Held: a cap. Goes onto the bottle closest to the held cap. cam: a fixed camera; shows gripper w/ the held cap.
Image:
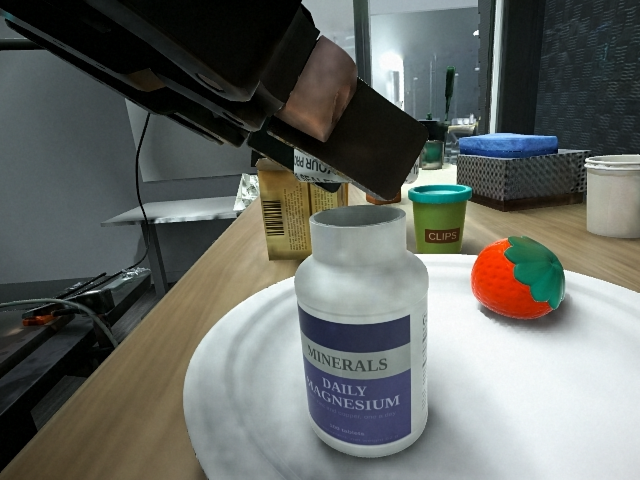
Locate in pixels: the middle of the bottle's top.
(356, 214)
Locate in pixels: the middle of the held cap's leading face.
(355, 182)
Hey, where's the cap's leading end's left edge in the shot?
(295, 181)
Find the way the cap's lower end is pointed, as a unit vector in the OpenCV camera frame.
[-0.02, 0.99, 0.15]
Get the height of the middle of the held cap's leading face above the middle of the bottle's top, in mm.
10.6 mm
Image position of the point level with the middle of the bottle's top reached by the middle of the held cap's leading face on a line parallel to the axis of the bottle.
(356, 214)
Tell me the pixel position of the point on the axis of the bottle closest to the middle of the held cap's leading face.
(355, 182)
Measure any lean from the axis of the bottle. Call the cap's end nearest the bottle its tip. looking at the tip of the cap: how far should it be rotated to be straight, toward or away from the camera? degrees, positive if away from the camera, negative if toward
+8.8°
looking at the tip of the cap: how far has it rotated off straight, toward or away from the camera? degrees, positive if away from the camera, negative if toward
-8.8°
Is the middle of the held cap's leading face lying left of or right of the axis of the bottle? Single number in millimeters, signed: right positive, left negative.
0.0
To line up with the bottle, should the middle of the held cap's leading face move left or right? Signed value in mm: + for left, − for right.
0.0
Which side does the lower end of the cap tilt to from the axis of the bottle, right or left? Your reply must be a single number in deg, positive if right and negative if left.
-4.8
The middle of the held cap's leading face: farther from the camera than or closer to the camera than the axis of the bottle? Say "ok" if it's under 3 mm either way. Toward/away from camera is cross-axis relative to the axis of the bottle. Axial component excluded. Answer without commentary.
ok
